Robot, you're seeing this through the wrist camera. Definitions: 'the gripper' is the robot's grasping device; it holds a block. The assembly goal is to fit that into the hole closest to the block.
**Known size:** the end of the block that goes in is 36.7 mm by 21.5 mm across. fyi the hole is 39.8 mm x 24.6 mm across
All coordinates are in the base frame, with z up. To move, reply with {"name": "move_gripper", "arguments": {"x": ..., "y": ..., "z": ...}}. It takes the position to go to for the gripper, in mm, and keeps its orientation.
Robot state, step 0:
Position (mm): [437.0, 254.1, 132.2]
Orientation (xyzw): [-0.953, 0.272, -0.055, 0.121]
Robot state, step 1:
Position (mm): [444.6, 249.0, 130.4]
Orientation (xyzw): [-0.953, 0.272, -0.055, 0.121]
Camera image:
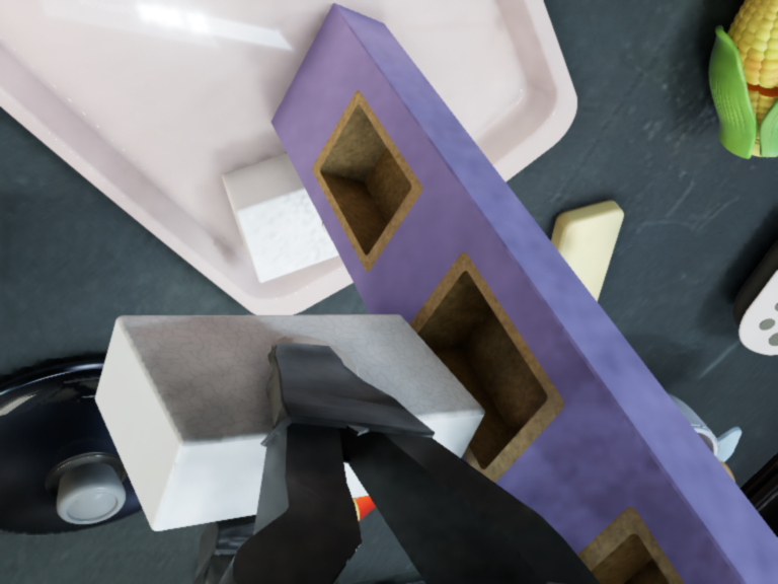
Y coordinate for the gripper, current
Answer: 249.0

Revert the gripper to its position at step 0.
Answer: {"name": "move_gripper", "arguments": {"x": 437.0, "y": 254.1, "z": 132.2}}
